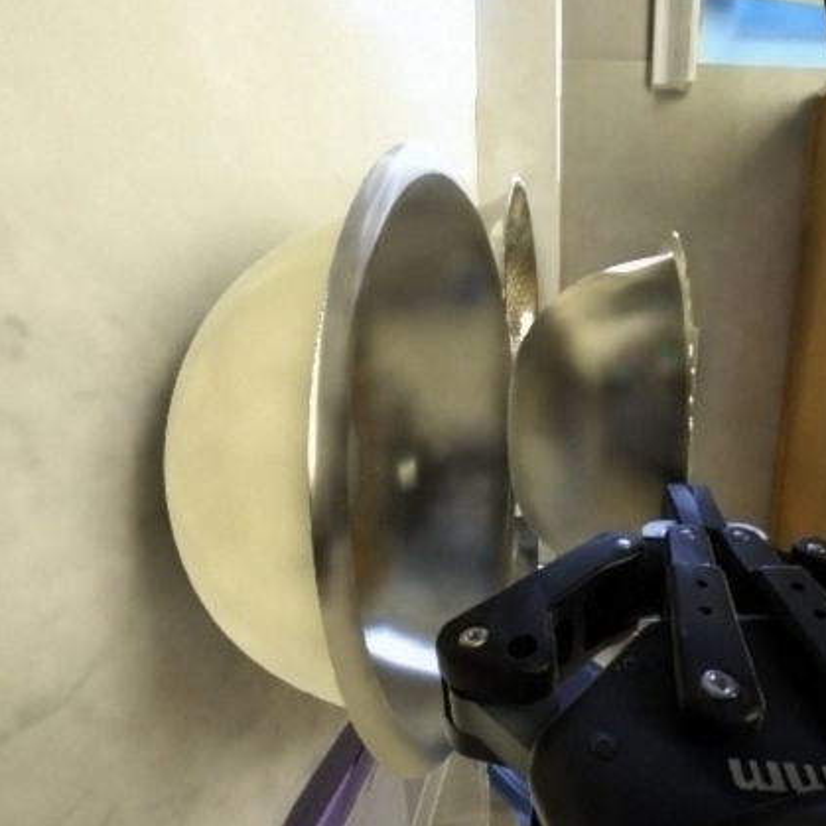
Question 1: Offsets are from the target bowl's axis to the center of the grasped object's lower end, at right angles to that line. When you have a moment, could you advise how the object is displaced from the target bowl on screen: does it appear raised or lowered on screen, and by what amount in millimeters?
Raised, 22.0 mm

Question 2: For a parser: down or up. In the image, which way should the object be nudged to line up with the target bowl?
down
